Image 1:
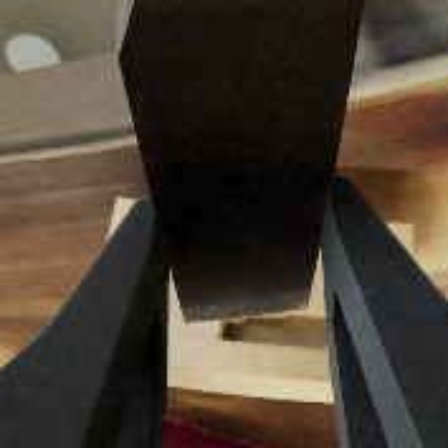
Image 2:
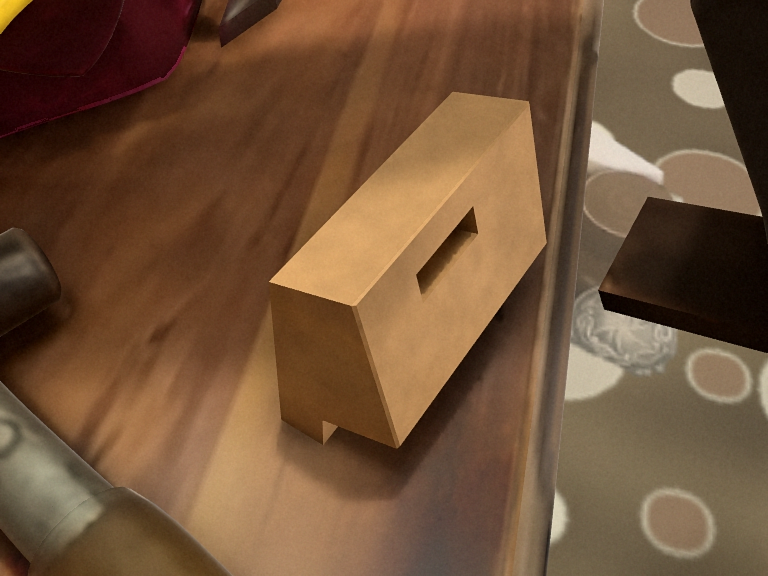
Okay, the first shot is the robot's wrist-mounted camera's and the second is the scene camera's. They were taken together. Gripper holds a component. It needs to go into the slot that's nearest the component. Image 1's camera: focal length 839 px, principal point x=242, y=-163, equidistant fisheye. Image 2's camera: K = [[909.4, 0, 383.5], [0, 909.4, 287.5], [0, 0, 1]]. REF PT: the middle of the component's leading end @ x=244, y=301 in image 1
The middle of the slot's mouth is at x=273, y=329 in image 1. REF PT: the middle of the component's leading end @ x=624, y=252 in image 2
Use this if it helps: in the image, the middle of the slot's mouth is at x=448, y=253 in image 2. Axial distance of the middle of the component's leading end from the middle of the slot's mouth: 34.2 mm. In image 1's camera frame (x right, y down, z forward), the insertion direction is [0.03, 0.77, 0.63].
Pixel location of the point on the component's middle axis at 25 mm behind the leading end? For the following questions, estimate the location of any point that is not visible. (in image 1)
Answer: x=243, y=246
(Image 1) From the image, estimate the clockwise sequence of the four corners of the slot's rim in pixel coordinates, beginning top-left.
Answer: x=222, y=308, x=327, y=317, x=325, y=349, x=217, y=339
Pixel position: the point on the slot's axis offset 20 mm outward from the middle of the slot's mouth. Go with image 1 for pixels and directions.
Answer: x=273, y=298
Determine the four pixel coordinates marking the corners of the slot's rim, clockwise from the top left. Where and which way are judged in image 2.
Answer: x=473, y=205, x=478, y=234, x=423, y=303, x=416, y=274
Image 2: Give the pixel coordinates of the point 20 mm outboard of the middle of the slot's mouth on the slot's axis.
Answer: x=542, y=275
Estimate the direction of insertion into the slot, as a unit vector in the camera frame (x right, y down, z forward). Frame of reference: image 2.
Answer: [-0.82, -0.22, 0.53]
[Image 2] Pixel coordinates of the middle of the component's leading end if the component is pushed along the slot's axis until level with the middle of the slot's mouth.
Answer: x=454, y=216
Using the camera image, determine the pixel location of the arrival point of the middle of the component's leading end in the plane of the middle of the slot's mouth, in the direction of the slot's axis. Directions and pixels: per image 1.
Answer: x=248, y=353
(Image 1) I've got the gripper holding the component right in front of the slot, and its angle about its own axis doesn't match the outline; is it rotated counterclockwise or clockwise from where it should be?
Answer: It's rotated 15° counterclockwise from where it should be.
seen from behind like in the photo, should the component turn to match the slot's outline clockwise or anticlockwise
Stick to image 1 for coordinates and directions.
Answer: clockwise
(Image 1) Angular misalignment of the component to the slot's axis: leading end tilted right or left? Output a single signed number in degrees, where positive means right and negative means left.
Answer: -1
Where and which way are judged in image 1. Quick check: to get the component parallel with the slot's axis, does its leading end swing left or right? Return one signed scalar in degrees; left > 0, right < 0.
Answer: -1
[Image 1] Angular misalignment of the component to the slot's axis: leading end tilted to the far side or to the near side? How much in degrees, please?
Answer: 0 degrees
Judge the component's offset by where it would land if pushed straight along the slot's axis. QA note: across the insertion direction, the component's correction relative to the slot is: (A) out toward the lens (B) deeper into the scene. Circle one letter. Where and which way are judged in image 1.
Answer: B
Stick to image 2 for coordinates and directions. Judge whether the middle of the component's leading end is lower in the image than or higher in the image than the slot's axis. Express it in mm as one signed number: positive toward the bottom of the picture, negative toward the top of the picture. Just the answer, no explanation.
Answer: -7
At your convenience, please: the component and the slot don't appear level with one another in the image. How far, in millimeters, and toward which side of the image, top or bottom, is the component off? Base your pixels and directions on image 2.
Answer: Toward the top, 7 mm
